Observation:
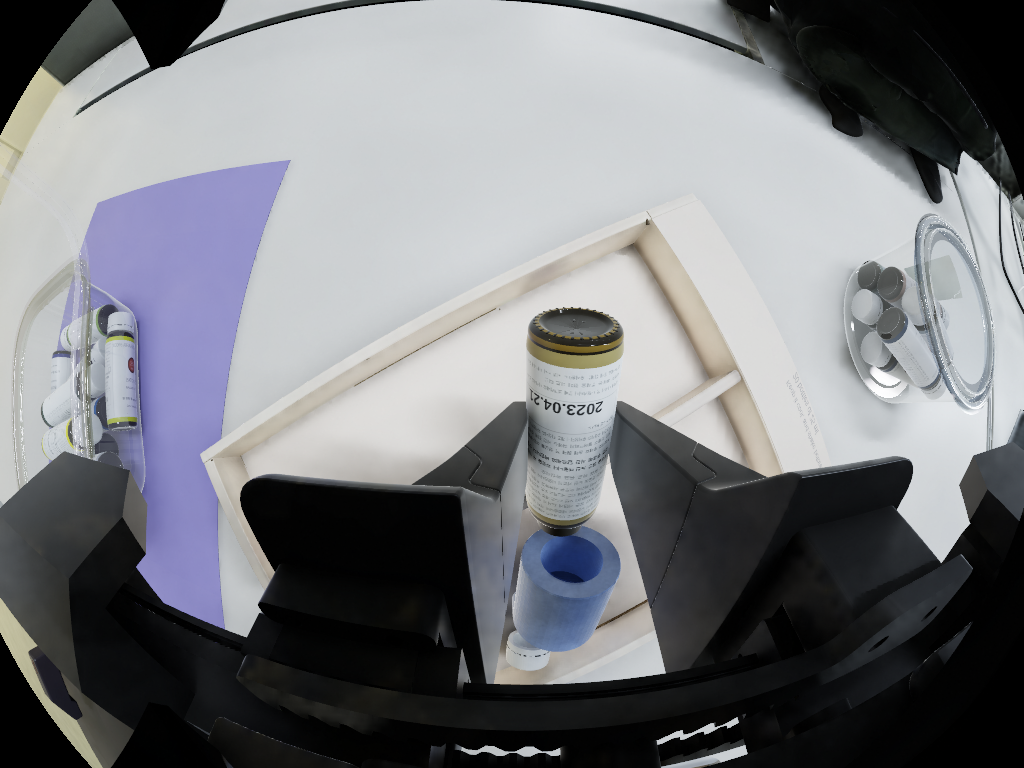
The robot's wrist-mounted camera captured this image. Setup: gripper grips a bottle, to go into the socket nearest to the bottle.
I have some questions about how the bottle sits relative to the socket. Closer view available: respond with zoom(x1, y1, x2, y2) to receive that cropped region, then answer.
zoom(340, 210, 750, 620)
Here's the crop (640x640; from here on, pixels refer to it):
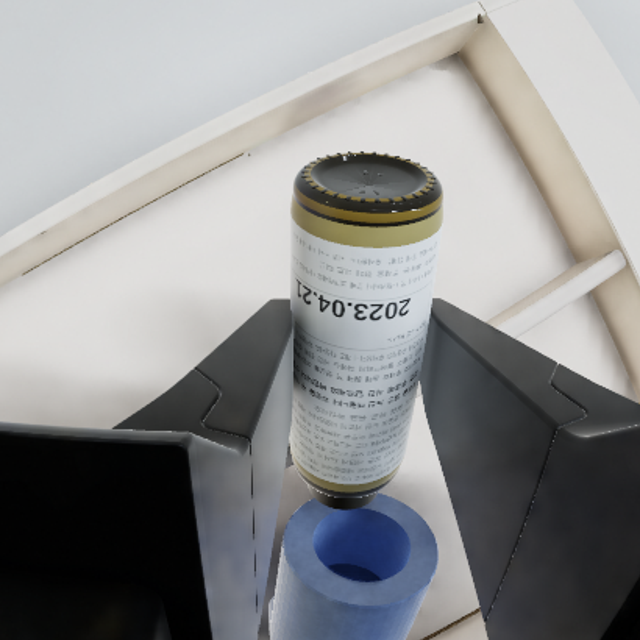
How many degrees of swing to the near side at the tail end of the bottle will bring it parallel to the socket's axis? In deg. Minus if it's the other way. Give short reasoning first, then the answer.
Leading end at [344, 480]
50 mm back along its center line: [361, 285]
If it were straight, that would be at [383, 271]
The difference has a component of 15.9 px to the near side
At about 2.42 px/mm, that's 15.9 / 2.42 = 6.6 mm
Its tail end leans asin(6.6 / 50) = 8° that way, so its leading end points to the far side
Answer: -8
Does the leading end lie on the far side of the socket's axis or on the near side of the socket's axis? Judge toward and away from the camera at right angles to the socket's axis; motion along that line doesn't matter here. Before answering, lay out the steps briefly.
Leading end at [344, 480], socket at [362, 543]
Gap along the axis ≈ 24.4 mm
Pushed straight in, it lands at [328, 550]
Its miss has a component of 14.9 px to the near side
Scale that way ≈ 3.02 px/mm
Offset = 14.9 / 3.02 = 4.9 mm
Answer: near side
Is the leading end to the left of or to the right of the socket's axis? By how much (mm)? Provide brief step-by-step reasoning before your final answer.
Leading end at [344, 480], socket at [362, 543]
Gap along the axis ≈ 24.4 mm
Pushed straight in, it lands at [328, 550]
Its miss has a component of 30.7 px left
Scale that way ≈ 4.08 px/mm
Offset = 30.7 / 4.08 = 7.5 mm
Answer: 7.5 mm left
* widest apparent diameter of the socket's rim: 99 px
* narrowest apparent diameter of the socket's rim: 73 px
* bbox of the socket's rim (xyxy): [312, 507, 410, 582]
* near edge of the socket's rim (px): [353, 580]
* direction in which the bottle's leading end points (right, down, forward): [0.02, 0.86, 0.52]
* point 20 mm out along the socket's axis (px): [377, 487]
